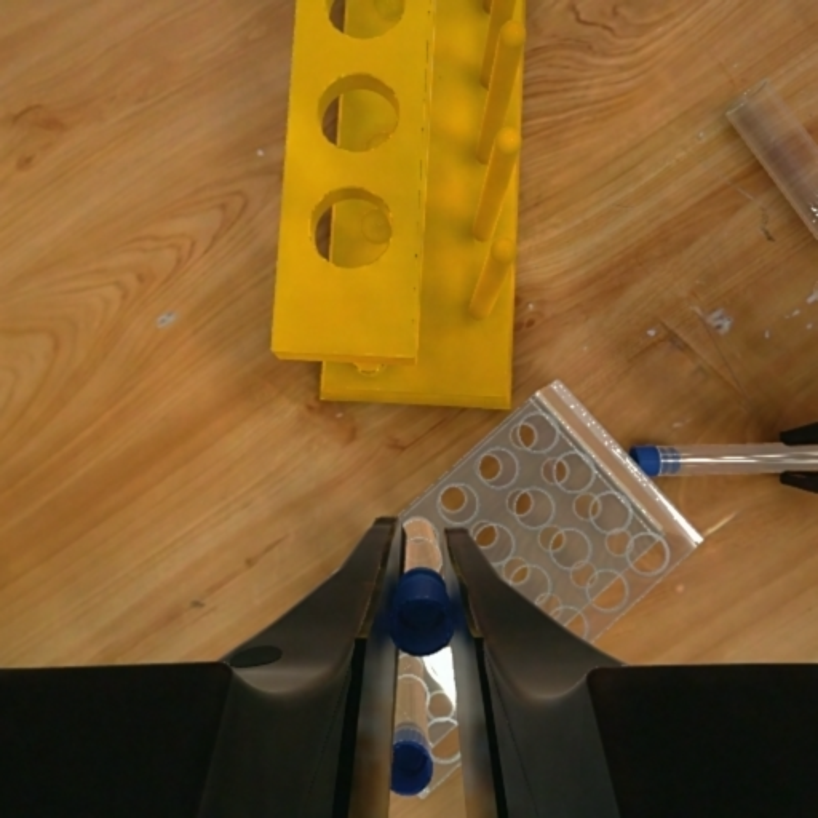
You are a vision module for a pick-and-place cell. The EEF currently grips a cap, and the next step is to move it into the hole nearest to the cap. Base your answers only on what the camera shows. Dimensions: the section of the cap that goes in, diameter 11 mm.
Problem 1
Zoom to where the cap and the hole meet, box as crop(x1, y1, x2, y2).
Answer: crop(330, 520, 490, 680)
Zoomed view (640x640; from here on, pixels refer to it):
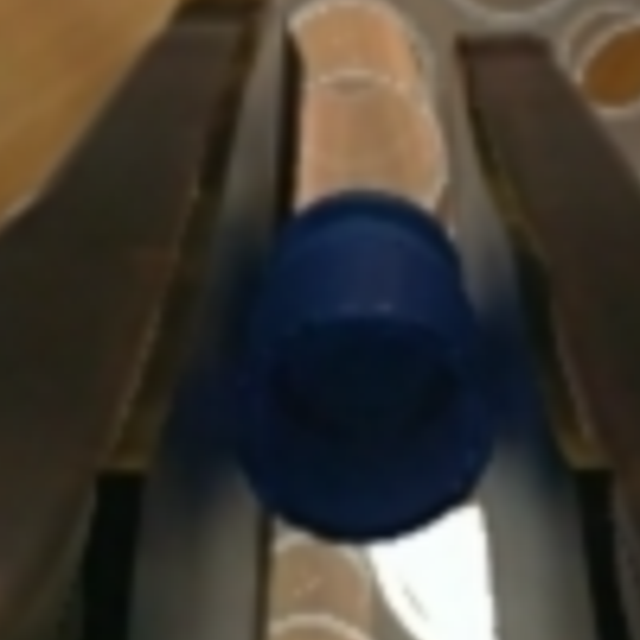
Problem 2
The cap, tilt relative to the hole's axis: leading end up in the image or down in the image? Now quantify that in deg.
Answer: up, 16 degrees
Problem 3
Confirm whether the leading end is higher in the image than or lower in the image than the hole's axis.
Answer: lower
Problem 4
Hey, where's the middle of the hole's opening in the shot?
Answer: [355, 160]
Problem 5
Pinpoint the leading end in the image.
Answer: [364, 266]
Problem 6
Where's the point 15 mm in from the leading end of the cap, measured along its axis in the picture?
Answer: [362, 413]
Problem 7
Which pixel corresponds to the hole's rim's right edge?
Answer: [440, 160]
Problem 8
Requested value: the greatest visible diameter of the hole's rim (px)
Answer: 170 px
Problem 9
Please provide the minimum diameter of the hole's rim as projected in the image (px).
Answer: 166 px
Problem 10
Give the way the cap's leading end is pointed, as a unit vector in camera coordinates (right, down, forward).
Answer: [0.03, -0.19, 0.98]
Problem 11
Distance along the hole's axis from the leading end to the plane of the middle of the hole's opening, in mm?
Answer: Unclear from nearly end-on: about 20 to 37 mm. A look from the side would help.
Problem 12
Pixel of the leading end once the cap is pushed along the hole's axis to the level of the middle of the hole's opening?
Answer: [361, 180]
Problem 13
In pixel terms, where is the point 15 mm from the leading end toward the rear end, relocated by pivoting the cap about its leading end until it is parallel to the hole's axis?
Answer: [365, 332]
